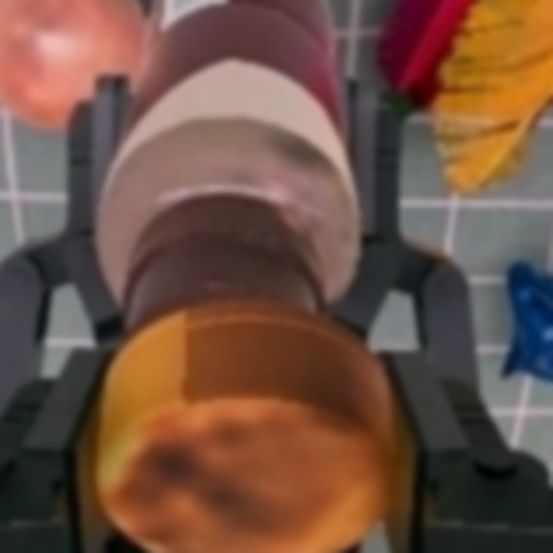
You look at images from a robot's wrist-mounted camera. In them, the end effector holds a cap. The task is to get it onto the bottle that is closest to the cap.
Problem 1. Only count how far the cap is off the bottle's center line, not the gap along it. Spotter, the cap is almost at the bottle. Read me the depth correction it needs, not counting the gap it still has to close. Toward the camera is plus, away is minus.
-19.7 mm
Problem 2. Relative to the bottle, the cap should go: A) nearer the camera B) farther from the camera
B
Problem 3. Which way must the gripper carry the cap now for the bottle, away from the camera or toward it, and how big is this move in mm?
Away from the camera, 19.7 mm.
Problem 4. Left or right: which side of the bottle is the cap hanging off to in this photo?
right
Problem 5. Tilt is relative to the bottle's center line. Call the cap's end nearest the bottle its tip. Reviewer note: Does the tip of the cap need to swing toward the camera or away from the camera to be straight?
The tip needs to swing 7° away from the camera.
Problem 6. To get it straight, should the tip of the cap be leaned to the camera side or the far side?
Lean it 7° to the far side.
